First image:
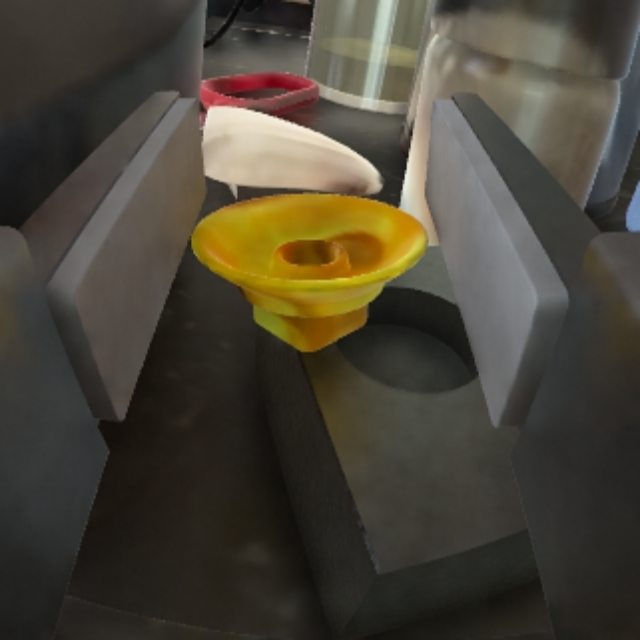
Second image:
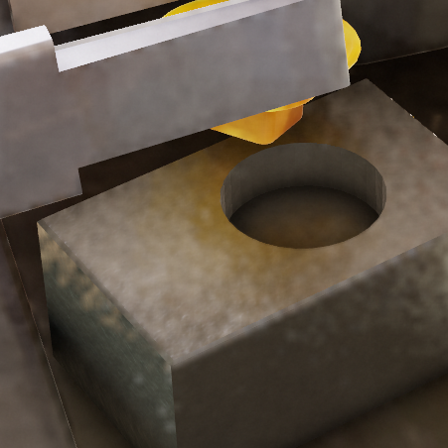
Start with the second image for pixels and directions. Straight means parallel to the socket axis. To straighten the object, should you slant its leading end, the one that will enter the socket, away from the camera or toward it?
away

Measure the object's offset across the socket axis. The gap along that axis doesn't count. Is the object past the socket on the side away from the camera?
Yes

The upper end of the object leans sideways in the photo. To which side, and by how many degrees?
Right, 5.7°

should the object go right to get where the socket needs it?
yes

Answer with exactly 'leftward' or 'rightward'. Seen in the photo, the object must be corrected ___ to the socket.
rightward

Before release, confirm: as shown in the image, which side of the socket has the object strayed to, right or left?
Left
